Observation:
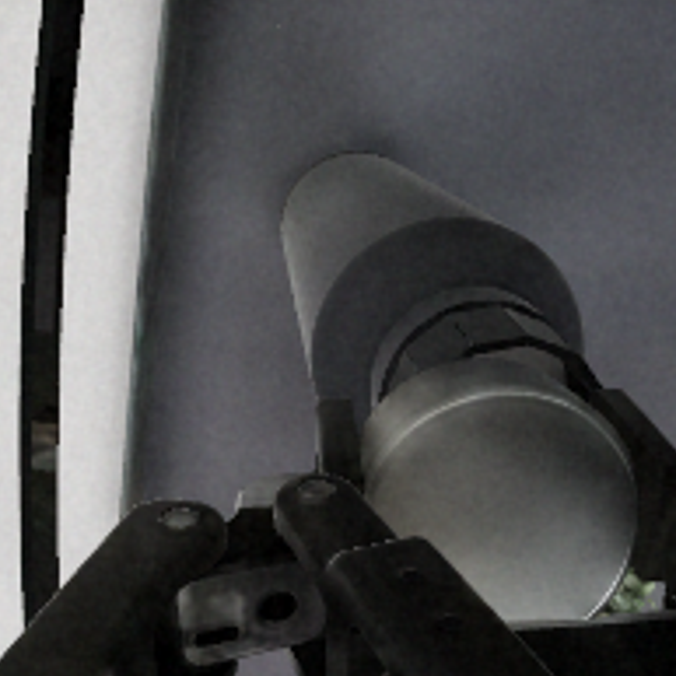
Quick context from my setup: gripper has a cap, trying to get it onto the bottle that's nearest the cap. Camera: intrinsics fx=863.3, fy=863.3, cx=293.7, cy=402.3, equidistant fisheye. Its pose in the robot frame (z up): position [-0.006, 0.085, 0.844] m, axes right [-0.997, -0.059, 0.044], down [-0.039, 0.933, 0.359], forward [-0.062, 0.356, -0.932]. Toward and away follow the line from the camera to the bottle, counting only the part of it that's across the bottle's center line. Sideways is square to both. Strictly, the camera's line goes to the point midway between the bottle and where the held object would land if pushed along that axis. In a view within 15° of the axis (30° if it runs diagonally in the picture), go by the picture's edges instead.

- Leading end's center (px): (477, 488)
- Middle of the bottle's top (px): (511, 442)
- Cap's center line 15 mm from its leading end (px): (491, 515)
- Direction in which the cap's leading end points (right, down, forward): [0.03, -0.22, 0.97]
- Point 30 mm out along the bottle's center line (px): (558, 515)
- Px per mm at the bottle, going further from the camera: 4.4
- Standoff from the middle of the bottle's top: 8.8 mm
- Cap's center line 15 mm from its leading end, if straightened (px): (497, 527)
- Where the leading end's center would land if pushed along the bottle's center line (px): (466, 468)
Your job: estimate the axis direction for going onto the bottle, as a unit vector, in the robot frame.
[0.00, 0.00, -1.00]
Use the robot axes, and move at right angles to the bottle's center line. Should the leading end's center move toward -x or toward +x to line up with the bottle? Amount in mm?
8.3 mm -x
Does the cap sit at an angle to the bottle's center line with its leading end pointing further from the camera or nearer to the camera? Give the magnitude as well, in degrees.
9° further
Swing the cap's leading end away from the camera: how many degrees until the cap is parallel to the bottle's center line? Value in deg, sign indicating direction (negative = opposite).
-9
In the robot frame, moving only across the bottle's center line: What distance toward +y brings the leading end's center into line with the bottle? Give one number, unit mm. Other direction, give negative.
-5.7
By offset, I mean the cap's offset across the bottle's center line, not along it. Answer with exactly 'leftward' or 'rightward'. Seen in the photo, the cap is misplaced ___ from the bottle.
leftward
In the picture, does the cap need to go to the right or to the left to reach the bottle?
It needs to go to the right.
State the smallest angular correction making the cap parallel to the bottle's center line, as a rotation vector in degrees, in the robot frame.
[-8, -5, 0]
